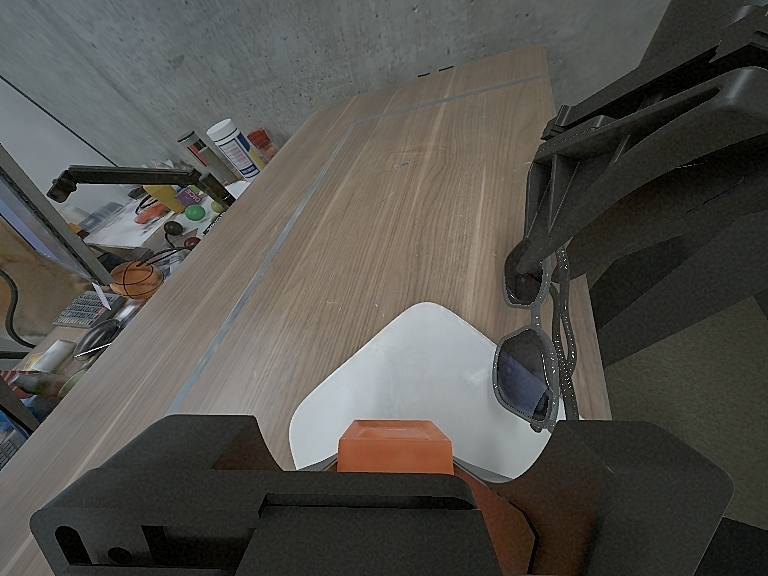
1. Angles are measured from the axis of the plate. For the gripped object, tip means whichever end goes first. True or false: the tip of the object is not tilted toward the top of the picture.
False
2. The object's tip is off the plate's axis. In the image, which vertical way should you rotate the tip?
Down
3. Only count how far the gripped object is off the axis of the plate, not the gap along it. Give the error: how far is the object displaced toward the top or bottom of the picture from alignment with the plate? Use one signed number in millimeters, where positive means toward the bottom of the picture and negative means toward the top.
+13.1 mm
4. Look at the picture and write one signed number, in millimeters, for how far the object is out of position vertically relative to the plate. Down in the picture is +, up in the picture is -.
+13.1 mm
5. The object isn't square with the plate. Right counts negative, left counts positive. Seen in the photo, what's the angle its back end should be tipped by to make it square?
16°
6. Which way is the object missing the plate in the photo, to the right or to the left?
It's missing it to the left.
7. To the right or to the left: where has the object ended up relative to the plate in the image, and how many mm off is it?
To the left, 14.8 mm
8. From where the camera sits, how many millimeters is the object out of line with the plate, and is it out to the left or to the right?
14.8 mm, to the left
